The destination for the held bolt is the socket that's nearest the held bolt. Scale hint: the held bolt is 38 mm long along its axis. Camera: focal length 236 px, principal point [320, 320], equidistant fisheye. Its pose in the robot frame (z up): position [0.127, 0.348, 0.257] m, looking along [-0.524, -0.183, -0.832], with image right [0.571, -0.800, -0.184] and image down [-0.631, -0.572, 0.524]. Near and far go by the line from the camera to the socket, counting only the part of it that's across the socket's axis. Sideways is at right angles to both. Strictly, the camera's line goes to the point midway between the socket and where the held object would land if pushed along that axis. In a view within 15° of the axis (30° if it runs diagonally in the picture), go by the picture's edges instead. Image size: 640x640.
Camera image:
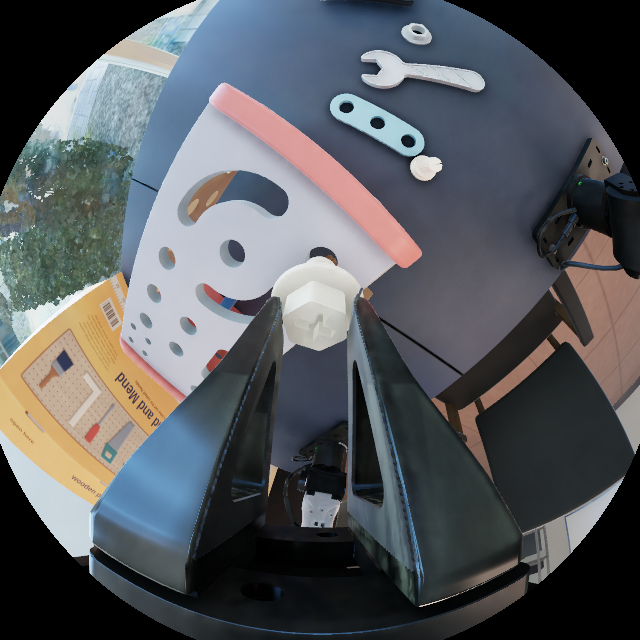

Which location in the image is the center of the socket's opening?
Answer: [321, 262]
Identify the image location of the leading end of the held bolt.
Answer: [319, 268]
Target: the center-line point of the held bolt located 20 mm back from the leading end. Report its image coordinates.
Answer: [316, 294]
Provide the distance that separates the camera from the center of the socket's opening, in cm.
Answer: 11.1 cm
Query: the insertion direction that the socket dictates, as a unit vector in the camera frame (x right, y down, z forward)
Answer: [0.18, -0.52, 0.83]
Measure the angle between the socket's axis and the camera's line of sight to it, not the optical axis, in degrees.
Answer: 21
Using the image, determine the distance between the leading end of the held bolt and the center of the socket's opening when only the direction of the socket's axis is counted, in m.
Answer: 0.006
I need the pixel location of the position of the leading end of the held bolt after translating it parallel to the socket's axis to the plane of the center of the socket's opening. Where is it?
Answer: [321, 263]
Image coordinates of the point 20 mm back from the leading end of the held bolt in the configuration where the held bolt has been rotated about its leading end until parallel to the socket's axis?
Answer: [308, 286]
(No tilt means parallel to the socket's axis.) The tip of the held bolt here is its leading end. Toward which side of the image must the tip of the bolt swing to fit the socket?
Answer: Right
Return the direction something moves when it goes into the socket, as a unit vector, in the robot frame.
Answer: [0.00, 0.00, -1.00]
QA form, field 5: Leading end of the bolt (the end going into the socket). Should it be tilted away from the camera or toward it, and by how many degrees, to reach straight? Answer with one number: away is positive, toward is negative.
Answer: 5°
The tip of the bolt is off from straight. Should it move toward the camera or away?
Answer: away
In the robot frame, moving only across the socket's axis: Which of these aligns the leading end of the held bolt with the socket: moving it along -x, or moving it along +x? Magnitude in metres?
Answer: 0.000 m
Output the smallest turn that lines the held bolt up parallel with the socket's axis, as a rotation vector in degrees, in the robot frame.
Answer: [-13, 3, 0]
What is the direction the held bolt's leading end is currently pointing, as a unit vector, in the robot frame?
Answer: [0.06, 0.22, -0.97]
